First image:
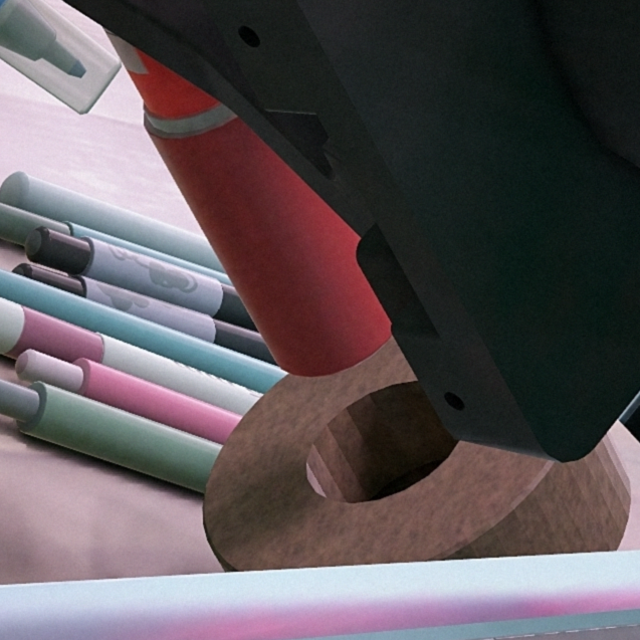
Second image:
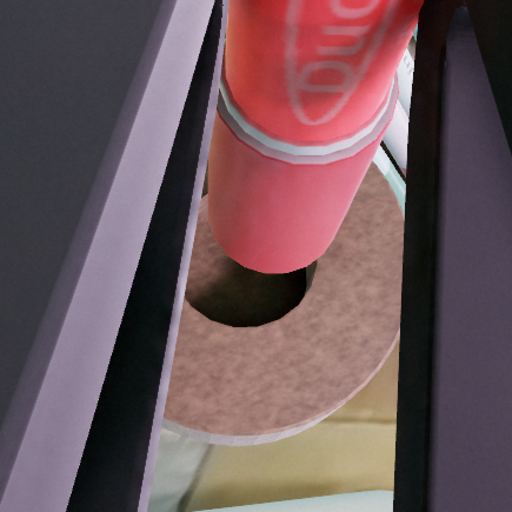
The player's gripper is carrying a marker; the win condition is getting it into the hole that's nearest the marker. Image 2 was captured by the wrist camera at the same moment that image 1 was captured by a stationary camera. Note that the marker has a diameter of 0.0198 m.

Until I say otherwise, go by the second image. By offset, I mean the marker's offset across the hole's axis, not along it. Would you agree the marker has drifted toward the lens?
No
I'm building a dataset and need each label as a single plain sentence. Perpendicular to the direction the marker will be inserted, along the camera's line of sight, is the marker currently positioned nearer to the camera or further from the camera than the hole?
It is positioned further from the camera.
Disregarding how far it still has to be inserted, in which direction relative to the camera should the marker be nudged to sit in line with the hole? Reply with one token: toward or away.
toward
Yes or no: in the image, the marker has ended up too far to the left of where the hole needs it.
No
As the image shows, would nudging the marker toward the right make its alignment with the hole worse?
Yes
